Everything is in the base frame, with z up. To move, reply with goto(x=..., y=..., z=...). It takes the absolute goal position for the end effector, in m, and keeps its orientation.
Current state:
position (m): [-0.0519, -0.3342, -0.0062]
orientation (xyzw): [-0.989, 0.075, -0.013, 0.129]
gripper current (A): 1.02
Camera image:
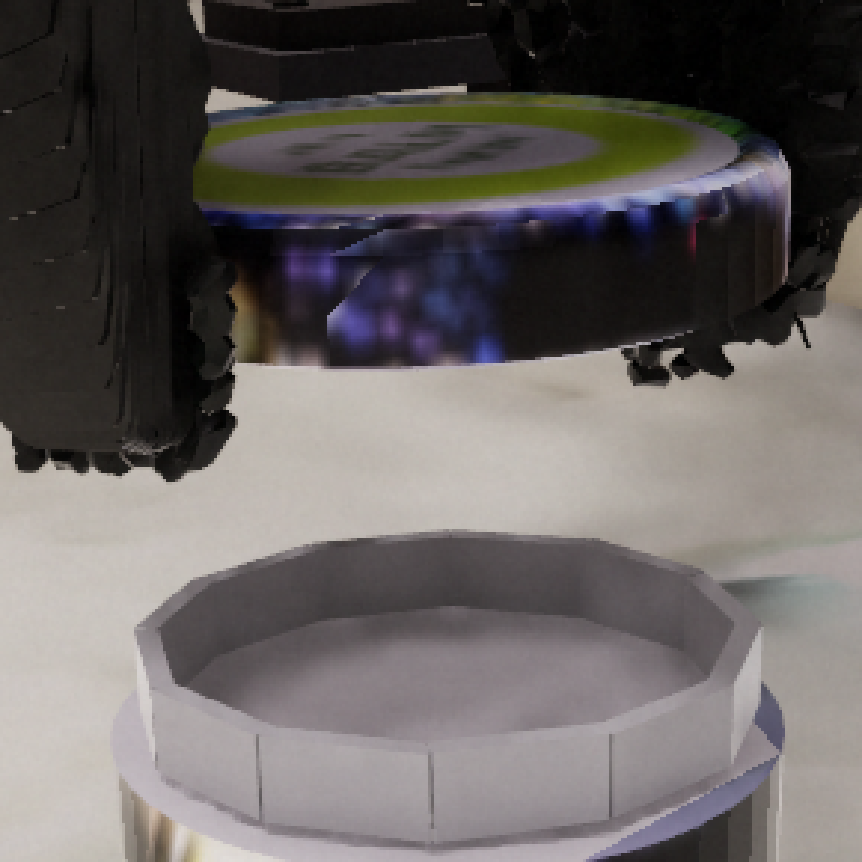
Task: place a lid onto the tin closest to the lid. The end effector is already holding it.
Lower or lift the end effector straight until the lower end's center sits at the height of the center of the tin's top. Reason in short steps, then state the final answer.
Now at [-0.0519, -0.3342, -0.0062]
Move by [0.0000, 0.0000, -0.0197]
x: -0.0519 + 0.0000 = -0.0519
y: -0.3342 + 0.0000 = -0.3342
z: -0.0062 - 0.0197 = -0.0259
Answer: goto(x=-0.0519, y=-0.3342, z=-0.0259)
